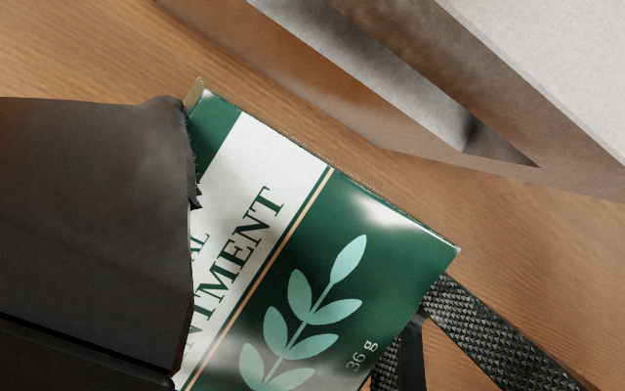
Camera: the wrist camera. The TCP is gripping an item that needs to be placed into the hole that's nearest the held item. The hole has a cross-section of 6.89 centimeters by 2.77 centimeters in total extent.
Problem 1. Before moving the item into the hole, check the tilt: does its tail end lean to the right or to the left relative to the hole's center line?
left
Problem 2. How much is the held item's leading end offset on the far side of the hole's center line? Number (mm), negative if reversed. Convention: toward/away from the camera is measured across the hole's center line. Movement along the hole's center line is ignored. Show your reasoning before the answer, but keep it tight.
Leading end at (335, 162), hole at (393, 83)
Gap along the axis ≈ 20.3 mm
Pushed straight in, it lands at (382, 77)
Its miss has a component of 0.3 px further from the camera
Scale that way ≈ 1.32 px/mm
Offset = 0.3 / 1.32 = 0.2 mm
Answer: +0.2
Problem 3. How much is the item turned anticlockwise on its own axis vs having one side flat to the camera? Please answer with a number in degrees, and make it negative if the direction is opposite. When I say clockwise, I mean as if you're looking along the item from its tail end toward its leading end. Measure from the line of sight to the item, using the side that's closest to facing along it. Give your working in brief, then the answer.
Across its leading end, its midline runs from (201, 79) to (439, 226)
Square to the camera, that would run from (209, 81) to (461, 243)
So it's rolled about 24° clockwise
Answer: -24
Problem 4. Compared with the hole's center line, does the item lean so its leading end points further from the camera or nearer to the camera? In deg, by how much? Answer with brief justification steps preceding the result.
Leading end at (335, 162)
50 mm back along its center line: (214, 350)
If it were straight, that would be at (221, 369)
The difference has a component of 10.8 px further from the camera
At about 1.84 px/mm, that's 10.8 / 1.84 = 5.9 mm
Its tail end leans asin(5.9 / 50) = 7° that way, so its leading end points nearer to the camera
Answer: 7 degrees nearer
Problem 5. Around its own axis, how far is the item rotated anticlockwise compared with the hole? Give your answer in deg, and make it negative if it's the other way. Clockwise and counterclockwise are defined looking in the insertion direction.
+1
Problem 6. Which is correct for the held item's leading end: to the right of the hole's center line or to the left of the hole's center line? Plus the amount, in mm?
2.7 mm left
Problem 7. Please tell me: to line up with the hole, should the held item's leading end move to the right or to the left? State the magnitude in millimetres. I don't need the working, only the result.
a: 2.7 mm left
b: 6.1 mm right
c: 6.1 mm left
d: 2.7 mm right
d
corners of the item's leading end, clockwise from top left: (198, 74), (416, 210), (466, 245), (206, 86)
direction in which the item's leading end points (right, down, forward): [0.54, -0.83, -0.12]
